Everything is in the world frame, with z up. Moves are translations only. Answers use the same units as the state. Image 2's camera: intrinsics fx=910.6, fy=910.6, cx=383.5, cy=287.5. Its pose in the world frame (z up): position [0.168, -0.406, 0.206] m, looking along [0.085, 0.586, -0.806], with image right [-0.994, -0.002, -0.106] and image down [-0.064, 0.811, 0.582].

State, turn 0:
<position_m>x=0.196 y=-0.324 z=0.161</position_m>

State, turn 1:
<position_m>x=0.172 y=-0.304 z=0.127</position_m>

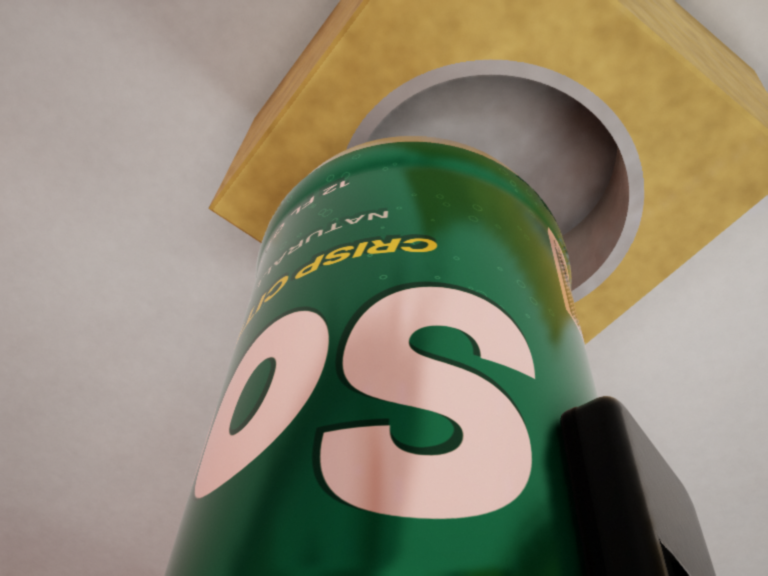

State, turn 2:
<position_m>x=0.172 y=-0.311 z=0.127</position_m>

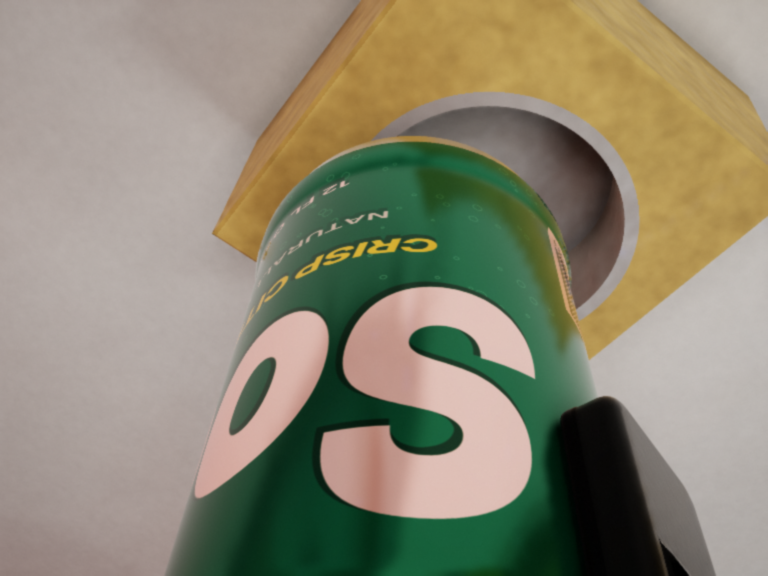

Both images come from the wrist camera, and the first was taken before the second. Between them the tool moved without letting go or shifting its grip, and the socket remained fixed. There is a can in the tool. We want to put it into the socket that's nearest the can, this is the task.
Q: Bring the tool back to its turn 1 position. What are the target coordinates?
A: x=0.172 y=-0.304 z=0.127
